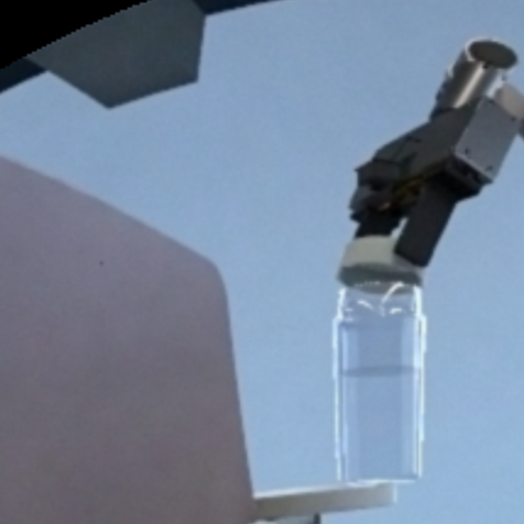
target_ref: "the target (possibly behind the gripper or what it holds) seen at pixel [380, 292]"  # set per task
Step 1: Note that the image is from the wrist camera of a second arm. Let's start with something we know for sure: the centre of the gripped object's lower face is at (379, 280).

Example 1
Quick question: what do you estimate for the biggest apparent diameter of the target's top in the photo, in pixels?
83 px

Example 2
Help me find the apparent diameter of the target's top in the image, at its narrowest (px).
18 px

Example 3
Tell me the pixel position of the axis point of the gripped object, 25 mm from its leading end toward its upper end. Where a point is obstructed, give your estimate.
(386, 255)

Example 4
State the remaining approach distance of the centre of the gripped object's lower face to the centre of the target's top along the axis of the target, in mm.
11.5 mm

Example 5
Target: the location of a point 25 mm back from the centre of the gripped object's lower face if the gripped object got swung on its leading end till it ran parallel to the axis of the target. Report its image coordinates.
(380, 253)

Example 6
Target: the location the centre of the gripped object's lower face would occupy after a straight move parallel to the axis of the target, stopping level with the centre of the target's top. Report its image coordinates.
(379, 292)

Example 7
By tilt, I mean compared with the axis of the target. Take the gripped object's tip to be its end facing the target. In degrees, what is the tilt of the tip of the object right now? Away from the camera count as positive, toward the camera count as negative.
-9°

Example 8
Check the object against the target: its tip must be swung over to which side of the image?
Right
